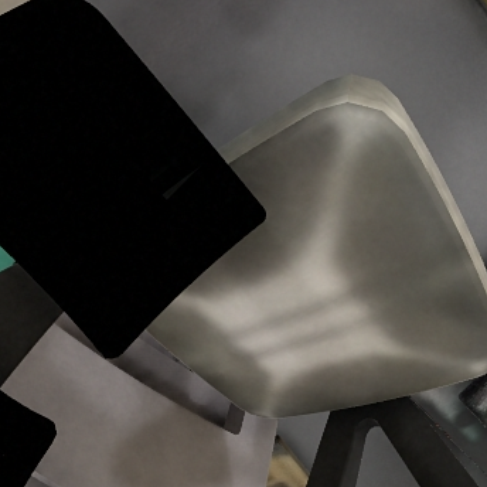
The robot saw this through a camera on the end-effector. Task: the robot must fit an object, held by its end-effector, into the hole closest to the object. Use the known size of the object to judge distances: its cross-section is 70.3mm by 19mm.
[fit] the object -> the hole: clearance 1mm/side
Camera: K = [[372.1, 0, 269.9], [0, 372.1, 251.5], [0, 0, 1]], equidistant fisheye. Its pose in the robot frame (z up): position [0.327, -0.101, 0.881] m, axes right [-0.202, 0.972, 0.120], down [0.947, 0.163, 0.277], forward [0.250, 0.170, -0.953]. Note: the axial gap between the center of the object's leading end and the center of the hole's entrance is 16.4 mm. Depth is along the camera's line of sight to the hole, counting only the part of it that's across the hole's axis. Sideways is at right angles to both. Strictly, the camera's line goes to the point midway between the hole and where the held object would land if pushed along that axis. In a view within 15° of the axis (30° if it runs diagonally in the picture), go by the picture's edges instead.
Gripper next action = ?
Swing the object's rear end 14.9° toward the top of the picture, pivoting on its leading end. Shift the object 2.0 mm toward the top of the picture and 2.7 mm to the near side. Then slide it straight in.
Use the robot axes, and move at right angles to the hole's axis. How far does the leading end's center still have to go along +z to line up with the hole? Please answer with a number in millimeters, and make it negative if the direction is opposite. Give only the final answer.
1.7
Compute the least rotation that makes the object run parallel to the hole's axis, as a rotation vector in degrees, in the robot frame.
[3, -7, 13]
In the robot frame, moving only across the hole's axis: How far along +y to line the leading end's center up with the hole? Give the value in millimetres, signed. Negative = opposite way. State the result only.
-2.8
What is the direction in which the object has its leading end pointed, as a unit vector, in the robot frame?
[0.62, -0.61, -0.49]
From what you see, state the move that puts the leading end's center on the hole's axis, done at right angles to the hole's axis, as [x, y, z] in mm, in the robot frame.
[-0.6, -2.8, 1.7]
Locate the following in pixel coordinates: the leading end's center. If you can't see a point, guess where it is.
(187, 333)
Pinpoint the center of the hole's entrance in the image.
(153, 355)
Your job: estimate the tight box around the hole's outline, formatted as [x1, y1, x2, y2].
[37, 265, 251, 437]
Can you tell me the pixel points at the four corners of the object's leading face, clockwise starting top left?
(124, 234), (262, 368), (247, 417), (87, 280)
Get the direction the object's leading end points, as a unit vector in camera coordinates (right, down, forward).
[-0.78, 0.36, 0.52]
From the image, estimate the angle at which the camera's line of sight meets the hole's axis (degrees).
33.8°
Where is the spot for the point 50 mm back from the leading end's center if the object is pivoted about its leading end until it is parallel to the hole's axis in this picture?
(311, 223)
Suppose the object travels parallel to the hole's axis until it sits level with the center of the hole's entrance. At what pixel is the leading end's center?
(162, 355)
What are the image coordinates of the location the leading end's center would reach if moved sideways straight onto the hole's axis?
(177, 333)
